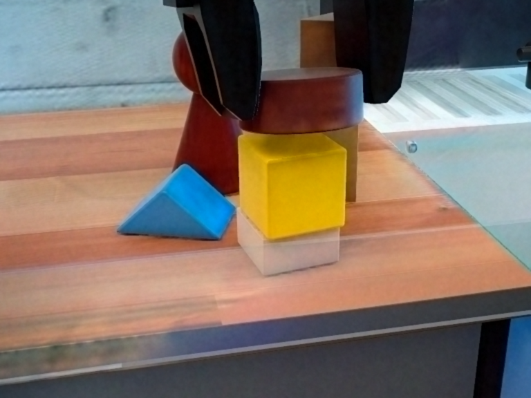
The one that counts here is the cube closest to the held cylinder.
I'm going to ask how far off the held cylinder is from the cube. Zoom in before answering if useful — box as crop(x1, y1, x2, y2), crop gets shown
crop(200, 50, 420, 270)
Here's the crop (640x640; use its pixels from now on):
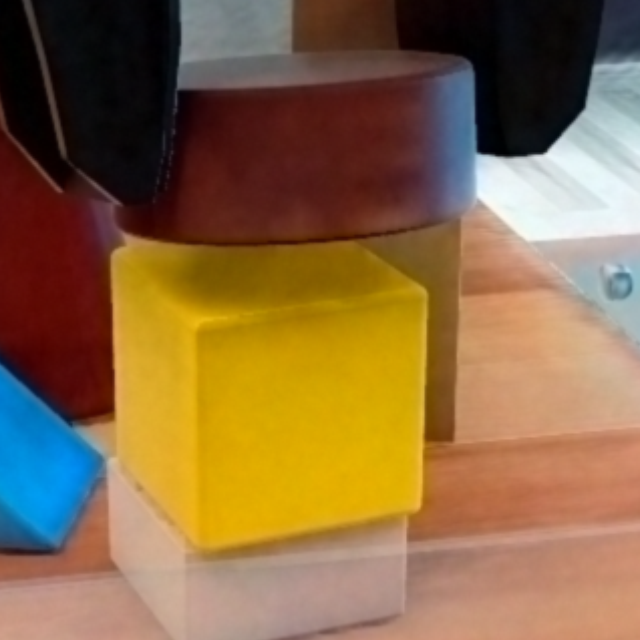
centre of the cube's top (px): (264, 265)
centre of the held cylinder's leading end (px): (294, 216)
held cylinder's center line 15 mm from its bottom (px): (287, 82)
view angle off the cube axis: 71 degrees
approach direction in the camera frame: [0.01, 0.92, 0.40]
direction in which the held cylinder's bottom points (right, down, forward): [0.06, 0.97, 0.25]
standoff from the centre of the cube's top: 7.0 mm
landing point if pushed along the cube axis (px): (294, 275)
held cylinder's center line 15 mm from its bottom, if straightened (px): (294, 85)
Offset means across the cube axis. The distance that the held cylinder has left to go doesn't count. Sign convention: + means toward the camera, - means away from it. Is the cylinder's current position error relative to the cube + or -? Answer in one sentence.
The error is +.
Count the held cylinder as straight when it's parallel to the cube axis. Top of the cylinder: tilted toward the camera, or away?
Away
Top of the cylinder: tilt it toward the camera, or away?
Toward
